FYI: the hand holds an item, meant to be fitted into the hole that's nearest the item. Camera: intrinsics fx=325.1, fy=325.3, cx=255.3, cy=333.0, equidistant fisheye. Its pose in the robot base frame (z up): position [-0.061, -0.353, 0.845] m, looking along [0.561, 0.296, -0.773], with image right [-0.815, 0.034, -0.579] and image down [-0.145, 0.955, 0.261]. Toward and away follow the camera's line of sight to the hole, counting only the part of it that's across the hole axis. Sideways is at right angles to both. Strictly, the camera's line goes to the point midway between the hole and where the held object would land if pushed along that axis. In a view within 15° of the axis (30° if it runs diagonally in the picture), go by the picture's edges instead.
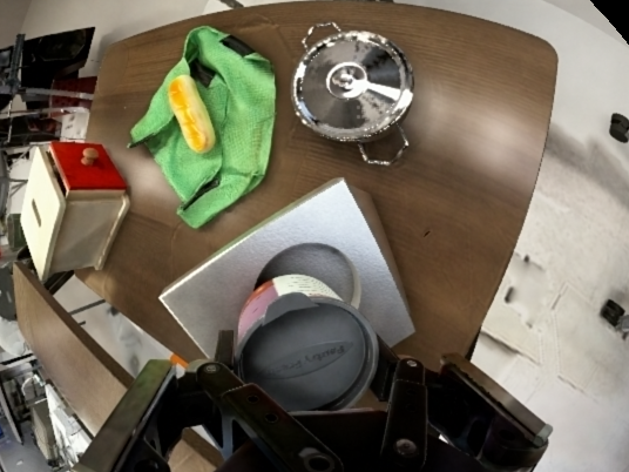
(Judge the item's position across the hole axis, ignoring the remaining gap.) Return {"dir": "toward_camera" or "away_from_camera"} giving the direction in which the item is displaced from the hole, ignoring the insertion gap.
{"dir": "away_from_camera"}
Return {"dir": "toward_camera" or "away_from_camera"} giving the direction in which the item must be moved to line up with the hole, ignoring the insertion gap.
{"dir": "toward_camera"}
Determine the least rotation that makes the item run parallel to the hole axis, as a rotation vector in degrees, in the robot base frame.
[-1, -1, 0]
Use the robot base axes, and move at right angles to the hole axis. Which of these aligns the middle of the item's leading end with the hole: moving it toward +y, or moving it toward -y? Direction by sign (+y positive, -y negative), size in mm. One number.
-15
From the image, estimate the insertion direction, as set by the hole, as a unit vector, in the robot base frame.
[0.63, -0.14, -0.76]
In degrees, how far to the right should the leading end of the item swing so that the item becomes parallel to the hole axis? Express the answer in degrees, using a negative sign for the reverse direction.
-1
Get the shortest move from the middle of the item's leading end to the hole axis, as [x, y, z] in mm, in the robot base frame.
[-9.5, -14.8, -5.2]
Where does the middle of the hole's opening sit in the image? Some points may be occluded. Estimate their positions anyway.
(308, 298)
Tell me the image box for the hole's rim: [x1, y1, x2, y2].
[253, 242, 360, 348]
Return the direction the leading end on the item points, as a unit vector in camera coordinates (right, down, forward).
[-0.05, -0.41, 0.91]
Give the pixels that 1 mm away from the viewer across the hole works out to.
1.6
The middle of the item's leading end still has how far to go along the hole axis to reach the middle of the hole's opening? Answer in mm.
3 mm
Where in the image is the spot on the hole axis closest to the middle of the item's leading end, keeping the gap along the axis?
(310, 299)
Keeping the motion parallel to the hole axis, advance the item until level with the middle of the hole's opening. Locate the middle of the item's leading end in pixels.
(290, 322)
